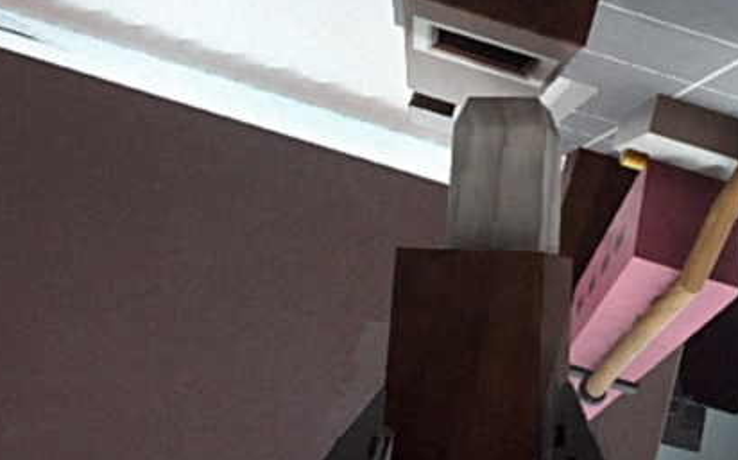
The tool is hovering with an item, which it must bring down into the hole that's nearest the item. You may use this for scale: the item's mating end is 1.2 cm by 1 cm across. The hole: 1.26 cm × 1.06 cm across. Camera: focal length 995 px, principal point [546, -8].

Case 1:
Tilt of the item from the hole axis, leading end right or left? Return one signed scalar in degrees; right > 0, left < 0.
-14

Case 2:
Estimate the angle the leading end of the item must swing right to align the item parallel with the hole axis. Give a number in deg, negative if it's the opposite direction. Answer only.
14

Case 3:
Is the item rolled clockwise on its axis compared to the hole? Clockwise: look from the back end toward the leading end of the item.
no

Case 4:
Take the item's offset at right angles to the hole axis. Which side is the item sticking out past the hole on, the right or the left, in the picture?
right

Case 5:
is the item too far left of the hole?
no
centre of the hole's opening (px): [481, 54]
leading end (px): [511, 104]
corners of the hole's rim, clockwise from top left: [432, 26], [537, 58], [524, 78], [430, 49]
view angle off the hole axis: 79 deg
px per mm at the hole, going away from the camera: 1.7
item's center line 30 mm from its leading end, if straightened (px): [428, 381]
